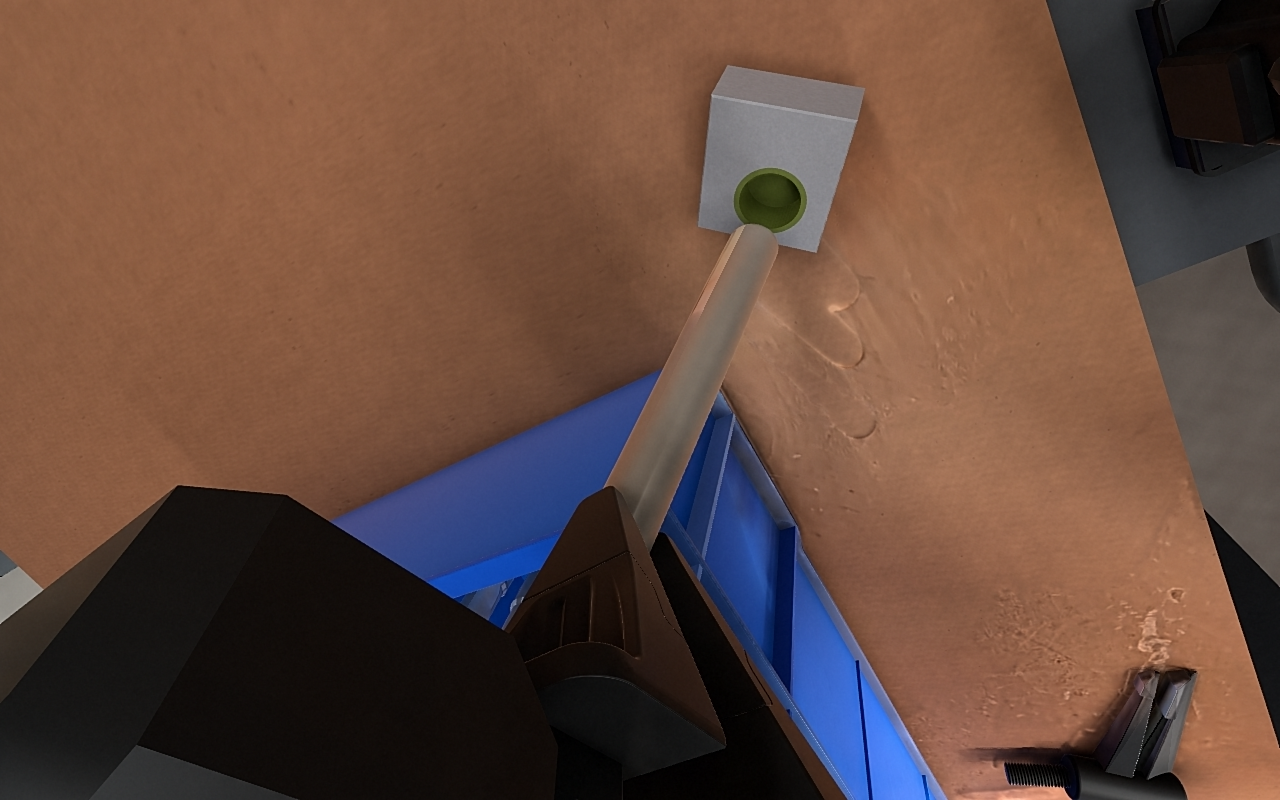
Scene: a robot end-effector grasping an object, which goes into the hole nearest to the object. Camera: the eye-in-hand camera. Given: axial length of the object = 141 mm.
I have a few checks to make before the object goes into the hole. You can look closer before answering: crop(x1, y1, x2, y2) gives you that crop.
crop(570, 170, 870, 470)
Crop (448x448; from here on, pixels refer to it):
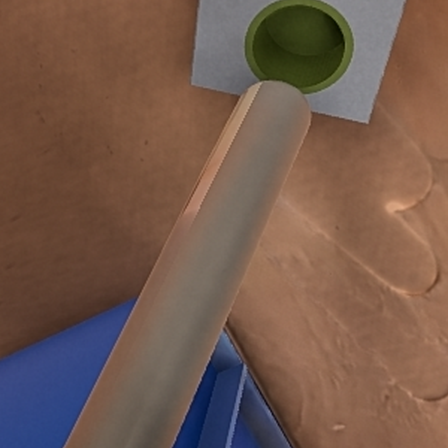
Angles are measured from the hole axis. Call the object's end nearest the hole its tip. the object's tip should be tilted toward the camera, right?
no
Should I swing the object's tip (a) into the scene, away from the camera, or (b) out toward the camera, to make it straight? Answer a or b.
a
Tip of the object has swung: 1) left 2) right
2
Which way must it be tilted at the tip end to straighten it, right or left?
left
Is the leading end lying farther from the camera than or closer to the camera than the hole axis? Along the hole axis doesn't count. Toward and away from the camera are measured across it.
farther
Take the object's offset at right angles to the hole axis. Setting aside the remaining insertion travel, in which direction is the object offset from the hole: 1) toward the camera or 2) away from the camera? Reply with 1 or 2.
2
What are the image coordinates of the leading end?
[276, 107]
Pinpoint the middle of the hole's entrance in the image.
[297, 48]
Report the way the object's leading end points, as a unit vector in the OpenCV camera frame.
[0.39, -0.77, 0.50]
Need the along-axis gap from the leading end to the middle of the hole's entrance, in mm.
23.4
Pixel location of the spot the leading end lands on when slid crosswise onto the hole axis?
[278, 102]
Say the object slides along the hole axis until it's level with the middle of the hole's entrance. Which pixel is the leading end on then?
[295, 53]
